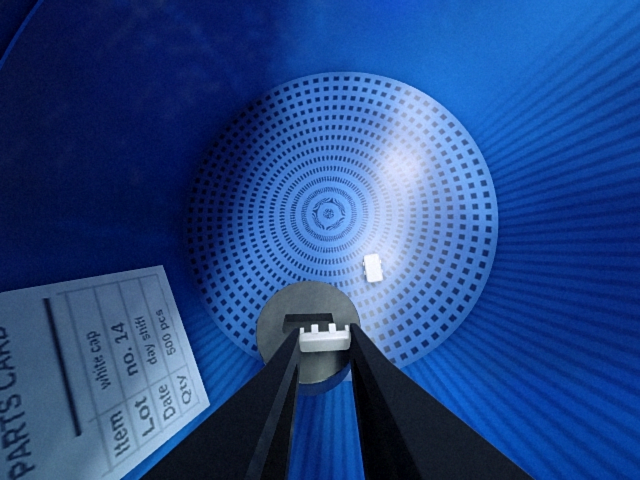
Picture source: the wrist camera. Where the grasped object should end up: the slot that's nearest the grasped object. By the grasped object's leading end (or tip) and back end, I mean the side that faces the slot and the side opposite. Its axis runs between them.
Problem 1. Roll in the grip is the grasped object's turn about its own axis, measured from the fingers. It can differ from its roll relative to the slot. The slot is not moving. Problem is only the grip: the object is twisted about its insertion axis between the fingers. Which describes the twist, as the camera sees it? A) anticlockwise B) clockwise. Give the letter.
A

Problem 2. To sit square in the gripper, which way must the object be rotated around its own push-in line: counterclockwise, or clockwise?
It must be rotated clockwise, by 3.5 degrees.

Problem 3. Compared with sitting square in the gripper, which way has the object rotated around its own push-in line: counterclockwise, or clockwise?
It has rotated counterclockwise, by 3.5 degrees.

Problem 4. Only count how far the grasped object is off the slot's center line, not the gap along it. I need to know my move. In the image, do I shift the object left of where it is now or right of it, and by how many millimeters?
Left of it, 8 mm

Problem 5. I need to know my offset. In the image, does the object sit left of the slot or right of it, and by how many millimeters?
Right of it, 8 mm

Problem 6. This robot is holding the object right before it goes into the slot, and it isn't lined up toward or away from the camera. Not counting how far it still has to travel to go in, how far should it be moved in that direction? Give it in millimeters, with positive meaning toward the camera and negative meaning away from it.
-13 mm
